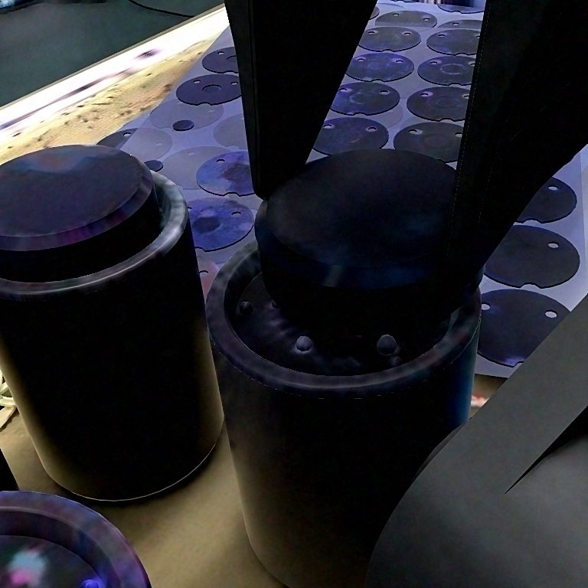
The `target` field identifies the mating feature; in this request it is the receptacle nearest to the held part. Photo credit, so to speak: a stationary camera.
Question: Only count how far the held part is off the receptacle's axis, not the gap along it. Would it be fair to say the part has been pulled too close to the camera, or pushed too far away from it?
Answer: pushed

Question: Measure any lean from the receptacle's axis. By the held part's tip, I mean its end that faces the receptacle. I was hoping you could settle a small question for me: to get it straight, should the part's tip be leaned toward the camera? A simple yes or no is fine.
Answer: Yes

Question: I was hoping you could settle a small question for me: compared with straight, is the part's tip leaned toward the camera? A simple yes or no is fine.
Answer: No

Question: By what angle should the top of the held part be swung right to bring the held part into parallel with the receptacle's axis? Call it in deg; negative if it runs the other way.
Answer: 2

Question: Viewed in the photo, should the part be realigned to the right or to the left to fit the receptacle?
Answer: Left

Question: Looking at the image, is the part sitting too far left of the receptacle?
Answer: No

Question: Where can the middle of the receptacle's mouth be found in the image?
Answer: [341, 290]

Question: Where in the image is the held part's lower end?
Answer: [371, 258]

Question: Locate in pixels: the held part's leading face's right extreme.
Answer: [484, 251]

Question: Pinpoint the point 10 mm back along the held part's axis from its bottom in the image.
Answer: [370, 227]

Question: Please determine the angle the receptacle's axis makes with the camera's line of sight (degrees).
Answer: 51°

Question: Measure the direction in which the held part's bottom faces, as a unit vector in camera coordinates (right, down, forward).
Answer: [0.11, 0.75, 0.65]

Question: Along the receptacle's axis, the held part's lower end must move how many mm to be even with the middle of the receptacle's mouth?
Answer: 5.7 mm

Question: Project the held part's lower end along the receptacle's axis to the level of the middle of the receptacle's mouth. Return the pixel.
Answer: [371, 275]

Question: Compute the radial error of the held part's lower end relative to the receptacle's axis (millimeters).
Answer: 10.2 mm
